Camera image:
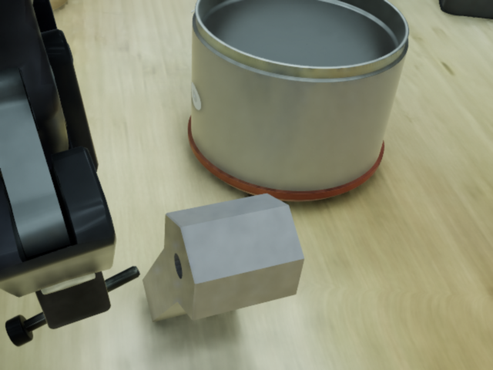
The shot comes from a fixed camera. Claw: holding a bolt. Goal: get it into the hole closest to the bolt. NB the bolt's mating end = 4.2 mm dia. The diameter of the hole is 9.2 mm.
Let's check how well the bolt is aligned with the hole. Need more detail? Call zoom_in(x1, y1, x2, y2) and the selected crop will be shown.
zoom_in(80, 200, 200, 320)
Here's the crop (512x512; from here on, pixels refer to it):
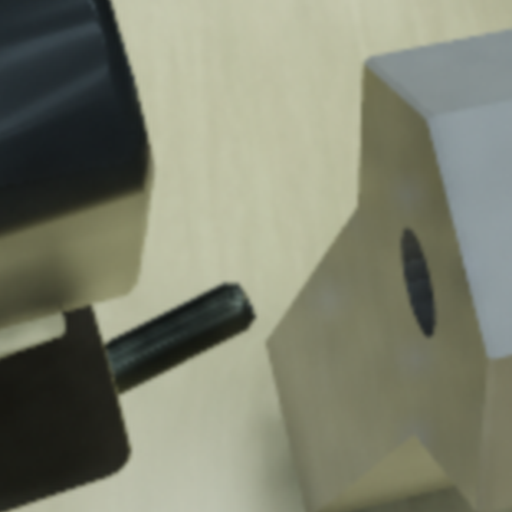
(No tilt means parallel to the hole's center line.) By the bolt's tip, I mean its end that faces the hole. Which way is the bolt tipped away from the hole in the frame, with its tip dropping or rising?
rising
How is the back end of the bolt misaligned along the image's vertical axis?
Tilted down
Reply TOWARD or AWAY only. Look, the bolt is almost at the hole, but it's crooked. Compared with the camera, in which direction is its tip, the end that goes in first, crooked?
TOWARD
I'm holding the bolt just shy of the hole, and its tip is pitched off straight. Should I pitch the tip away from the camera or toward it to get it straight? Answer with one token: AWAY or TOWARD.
AWAY
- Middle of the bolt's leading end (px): (247, 300)
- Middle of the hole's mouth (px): (418, 282)
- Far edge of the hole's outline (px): (405, 285)
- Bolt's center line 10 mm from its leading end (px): (134, 357)
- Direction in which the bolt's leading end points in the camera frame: [0.89, -0.45, 0.08]
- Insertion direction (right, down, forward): [0.93, -0.18, 0.33]
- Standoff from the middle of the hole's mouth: 14.6 mm
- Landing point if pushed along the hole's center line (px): (421, 262)
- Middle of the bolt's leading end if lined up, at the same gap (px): (245, 321)
